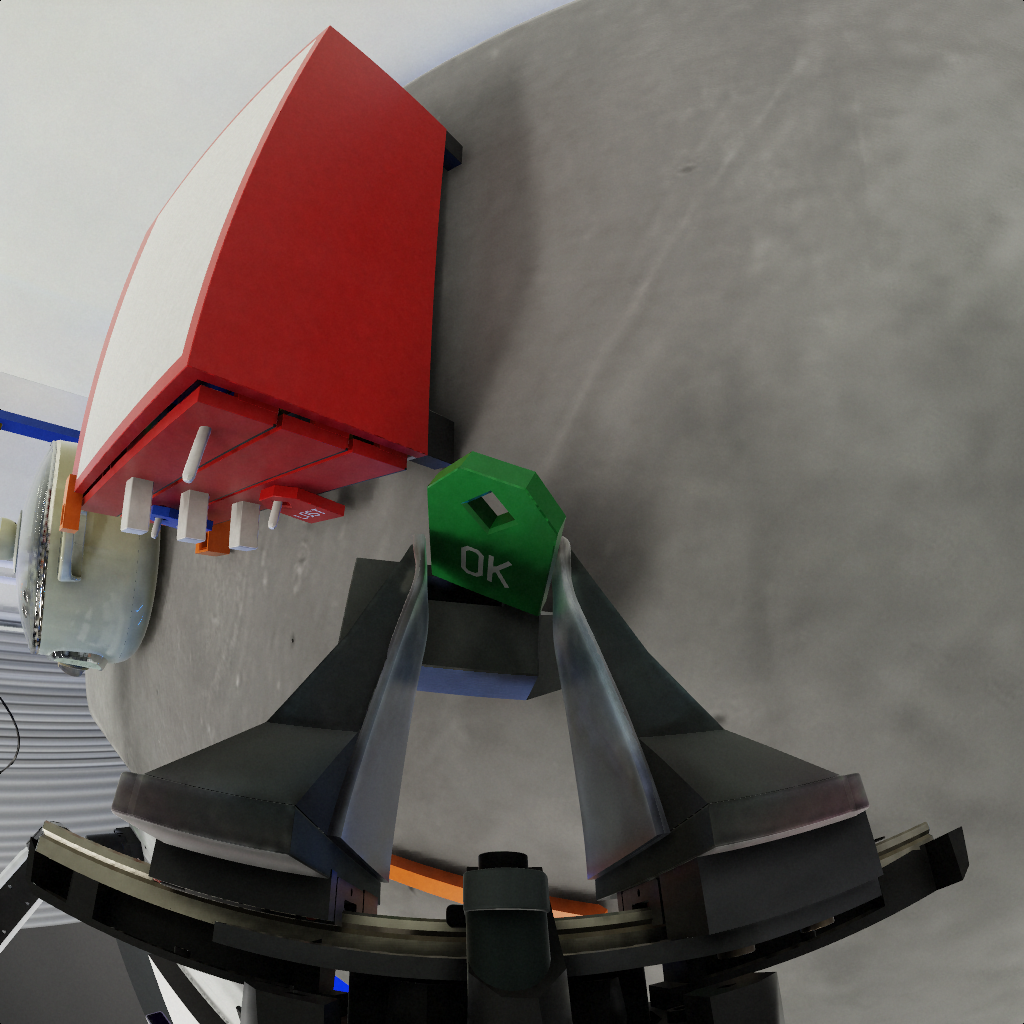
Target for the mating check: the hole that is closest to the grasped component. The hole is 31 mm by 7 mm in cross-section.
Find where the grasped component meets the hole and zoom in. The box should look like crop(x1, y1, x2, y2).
crop(320, 380, 680, 740)
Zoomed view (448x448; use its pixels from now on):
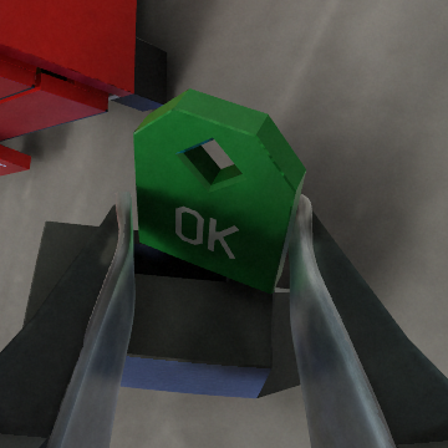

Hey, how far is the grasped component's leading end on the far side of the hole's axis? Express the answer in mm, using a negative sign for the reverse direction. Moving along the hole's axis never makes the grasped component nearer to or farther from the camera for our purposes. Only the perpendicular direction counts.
-2

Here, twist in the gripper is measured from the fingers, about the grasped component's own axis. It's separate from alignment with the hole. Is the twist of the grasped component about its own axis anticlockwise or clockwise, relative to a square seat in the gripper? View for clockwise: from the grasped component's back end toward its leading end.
clockwise

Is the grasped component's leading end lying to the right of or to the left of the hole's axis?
right

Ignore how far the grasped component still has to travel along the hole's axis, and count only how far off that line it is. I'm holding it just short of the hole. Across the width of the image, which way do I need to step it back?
To the left.

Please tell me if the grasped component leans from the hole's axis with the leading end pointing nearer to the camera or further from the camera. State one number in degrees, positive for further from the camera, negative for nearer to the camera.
-11

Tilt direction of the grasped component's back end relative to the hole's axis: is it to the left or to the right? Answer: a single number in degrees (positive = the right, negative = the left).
1

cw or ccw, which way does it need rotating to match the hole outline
ccw

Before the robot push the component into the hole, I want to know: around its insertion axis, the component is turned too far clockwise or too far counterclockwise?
Too far clockwise
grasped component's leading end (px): [209, 258]
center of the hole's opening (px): [158, 260]
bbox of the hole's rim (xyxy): [85, 239, 231, 282]
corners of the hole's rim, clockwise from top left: [91, 239], [231, 252], [229, 282], [85, 268]
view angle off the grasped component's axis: 36 degrees
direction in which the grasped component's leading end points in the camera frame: [-0.08, 0.70, 0.71]
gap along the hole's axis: 5 mm
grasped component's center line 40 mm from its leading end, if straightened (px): [219, 147]
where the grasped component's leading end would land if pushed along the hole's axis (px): [208, 268]
